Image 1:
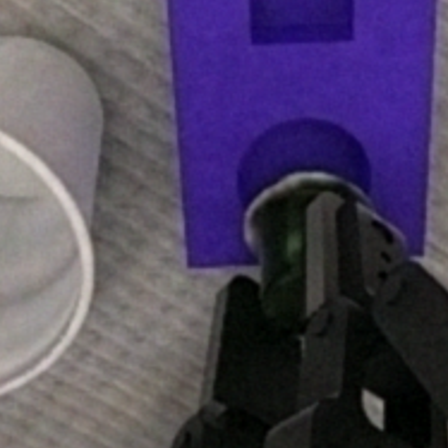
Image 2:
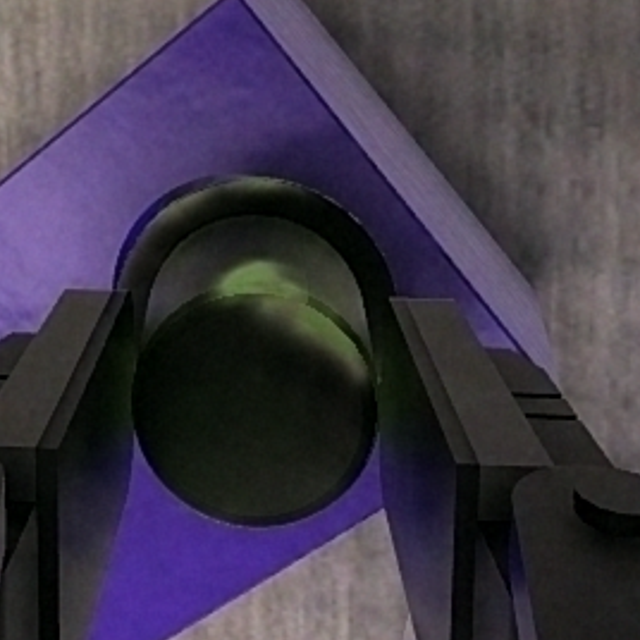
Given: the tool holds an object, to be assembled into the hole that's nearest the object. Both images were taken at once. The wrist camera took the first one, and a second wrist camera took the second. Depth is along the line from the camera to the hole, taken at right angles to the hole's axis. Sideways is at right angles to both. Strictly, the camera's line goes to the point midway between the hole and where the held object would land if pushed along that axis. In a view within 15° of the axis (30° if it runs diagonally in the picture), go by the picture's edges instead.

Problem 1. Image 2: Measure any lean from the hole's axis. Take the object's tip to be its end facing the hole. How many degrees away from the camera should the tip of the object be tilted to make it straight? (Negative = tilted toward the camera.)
-8°
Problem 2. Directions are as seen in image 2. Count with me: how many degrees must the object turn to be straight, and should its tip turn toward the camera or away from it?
8 degrees, toward the camera.
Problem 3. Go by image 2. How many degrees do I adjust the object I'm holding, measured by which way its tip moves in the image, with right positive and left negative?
8°
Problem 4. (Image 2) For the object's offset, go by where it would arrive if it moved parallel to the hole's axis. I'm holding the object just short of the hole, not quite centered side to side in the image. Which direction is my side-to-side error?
Rightward.
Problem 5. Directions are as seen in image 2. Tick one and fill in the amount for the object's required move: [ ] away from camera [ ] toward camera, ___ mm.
Away from camera, 5.6 mm
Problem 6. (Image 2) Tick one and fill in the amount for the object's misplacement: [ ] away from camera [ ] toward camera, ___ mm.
Toward camera, 5.6 mm
